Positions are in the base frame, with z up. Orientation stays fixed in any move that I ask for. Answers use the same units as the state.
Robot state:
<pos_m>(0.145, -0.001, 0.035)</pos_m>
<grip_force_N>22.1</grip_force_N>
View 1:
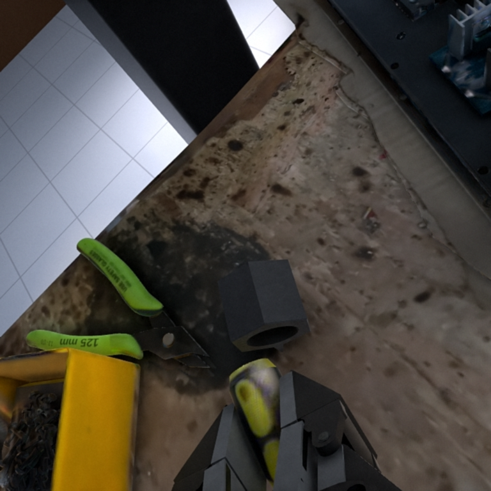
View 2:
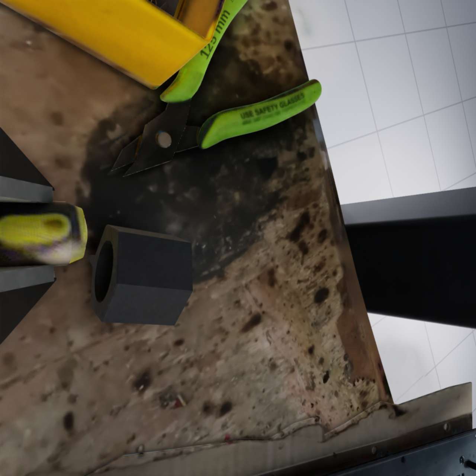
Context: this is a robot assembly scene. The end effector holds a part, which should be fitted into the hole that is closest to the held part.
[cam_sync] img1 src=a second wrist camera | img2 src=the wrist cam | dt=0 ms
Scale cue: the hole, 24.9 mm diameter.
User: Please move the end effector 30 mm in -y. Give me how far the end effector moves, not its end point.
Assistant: (0.000, -0.030, 0.000)
